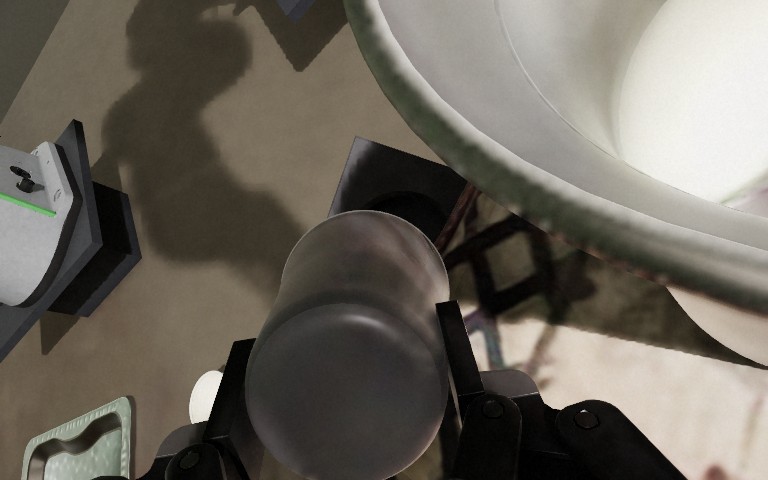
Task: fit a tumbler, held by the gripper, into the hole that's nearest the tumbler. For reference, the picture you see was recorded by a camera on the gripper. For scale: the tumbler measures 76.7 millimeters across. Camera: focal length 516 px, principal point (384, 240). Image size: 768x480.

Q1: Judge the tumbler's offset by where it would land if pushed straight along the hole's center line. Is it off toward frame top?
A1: No
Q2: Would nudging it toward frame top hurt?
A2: No
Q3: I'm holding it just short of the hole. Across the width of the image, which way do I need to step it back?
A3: To the right.
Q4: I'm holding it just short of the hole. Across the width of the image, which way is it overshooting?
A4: To the left.
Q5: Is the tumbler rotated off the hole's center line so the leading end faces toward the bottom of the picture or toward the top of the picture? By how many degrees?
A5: 9.7° up
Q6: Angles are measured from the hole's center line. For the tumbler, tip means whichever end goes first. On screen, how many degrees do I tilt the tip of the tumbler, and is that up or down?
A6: 9.7°, down
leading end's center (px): (364, 293)
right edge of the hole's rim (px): (461, 248)
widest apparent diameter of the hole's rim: 116 px
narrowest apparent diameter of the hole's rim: 115 px
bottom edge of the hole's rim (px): (402, 307)
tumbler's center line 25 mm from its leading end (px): (362, 308)
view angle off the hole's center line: 0.9°
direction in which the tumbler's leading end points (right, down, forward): [0.01, -0.14, 0.99]
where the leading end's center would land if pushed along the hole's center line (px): (378, 281)
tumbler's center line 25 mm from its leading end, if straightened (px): (360, 298)
